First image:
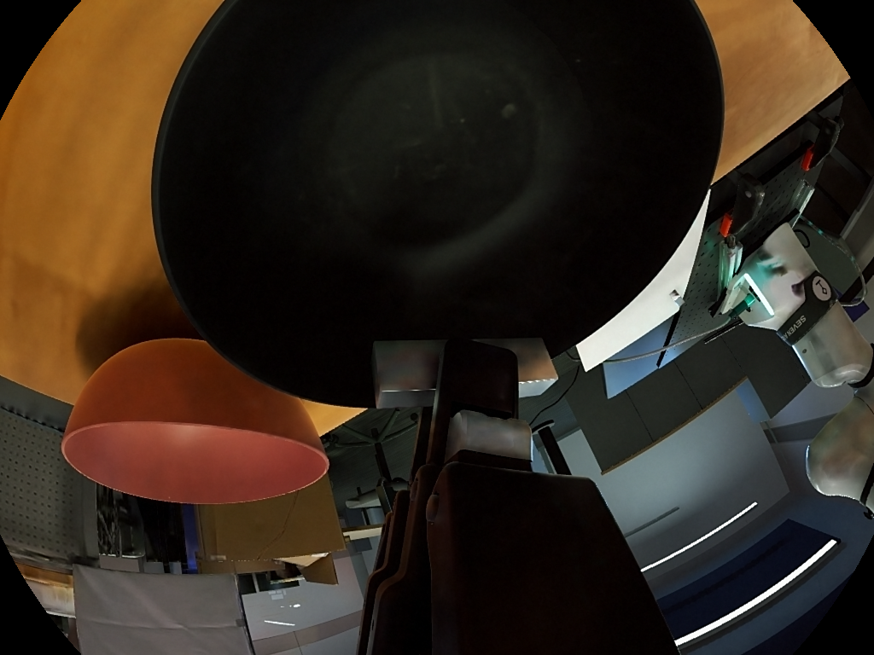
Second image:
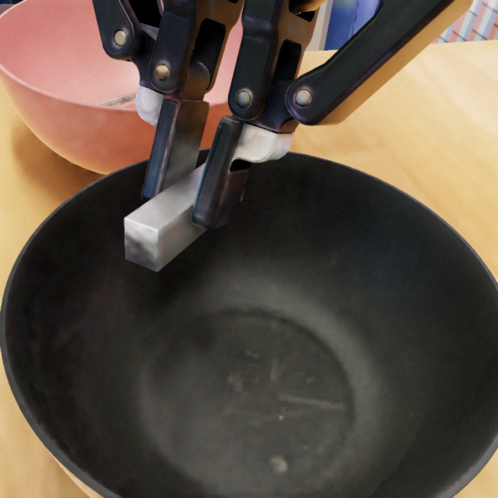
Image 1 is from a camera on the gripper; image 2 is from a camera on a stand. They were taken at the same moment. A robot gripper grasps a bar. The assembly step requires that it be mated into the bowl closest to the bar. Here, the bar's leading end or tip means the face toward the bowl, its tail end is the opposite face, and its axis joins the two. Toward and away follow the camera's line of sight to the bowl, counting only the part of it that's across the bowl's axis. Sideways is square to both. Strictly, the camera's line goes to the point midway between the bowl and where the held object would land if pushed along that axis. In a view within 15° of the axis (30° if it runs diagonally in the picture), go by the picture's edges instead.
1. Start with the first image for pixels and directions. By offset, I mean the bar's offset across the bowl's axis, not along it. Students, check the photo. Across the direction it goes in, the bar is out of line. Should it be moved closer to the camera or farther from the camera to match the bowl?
Closer

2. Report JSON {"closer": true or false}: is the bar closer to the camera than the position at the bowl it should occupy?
{"closer": false}

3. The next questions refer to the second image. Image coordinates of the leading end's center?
(189, 227)

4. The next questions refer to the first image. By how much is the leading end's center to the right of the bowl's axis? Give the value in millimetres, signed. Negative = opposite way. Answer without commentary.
-27.2

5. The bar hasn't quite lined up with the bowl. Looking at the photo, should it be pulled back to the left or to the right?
It should be pulled back to the right.

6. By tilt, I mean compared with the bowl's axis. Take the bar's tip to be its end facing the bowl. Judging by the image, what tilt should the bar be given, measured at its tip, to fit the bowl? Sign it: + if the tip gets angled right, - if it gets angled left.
-8°

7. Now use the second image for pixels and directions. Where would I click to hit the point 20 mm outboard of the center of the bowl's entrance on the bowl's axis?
(272, 242)

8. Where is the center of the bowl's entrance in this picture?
(265, 285)

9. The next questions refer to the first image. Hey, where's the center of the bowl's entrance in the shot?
(516, 257)

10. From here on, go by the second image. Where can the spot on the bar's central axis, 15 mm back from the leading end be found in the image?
(190, 191)

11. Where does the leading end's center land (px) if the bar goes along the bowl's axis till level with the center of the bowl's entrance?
(188, 235)

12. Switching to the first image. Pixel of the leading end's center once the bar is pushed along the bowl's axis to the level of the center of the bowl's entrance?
(456, 339)

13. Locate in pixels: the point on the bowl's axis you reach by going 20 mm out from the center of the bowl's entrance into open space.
(553, 314)

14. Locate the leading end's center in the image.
(460, 349)

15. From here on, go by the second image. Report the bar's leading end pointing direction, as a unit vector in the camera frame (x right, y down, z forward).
[-0.10, 0.81, 0.57]
